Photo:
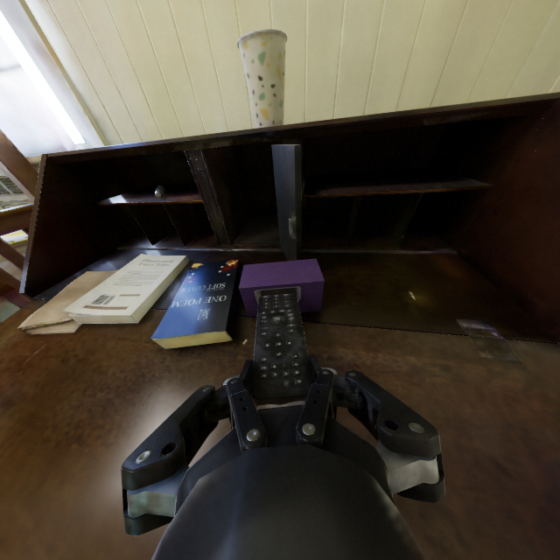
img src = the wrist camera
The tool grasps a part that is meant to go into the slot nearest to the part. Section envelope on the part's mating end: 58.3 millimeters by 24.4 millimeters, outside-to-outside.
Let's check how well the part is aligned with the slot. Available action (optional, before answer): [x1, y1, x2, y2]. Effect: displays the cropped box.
[150, 260, 340, 450]
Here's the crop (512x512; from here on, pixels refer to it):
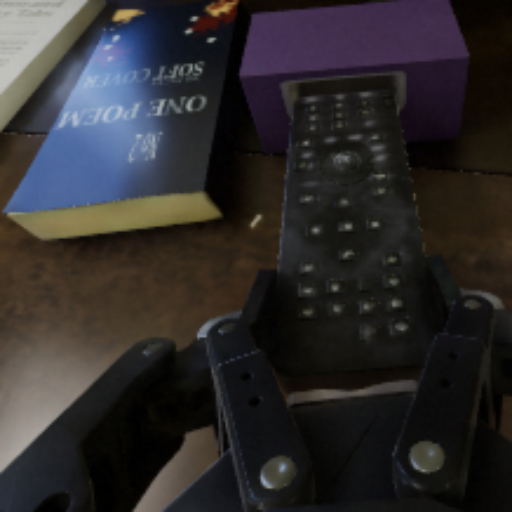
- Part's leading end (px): (345, 106)
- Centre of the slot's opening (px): (344, 96)
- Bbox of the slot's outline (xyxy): [287, 73, 398, 117]
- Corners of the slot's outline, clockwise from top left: (287, 83), (397, 73), (398, 109), (295, 117)
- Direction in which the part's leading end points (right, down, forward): [-0.04, -0.59, 0.80]
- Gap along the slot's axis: 6.0 mm
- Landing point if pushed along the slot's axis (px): (344, 99)
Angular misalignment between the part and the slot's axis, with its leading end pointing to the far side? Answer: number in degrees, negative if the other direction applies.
3.9
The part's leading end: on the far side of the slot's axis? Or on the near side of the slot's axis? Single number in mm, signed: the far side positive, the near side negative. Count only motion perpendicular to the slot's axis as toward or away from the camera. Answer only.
2.5
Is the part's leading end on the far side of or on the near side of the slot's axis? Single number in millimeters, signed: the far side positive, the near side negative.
2.5
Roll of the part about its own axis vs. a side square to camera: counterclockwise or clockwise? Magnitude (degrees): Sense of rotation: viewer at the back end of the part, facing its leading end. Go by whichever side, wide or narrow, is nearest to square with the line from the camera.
Counterclockwise, 2.3°
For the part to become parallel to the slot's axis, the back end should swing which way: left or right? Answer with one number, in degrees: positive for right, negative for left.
-0.4
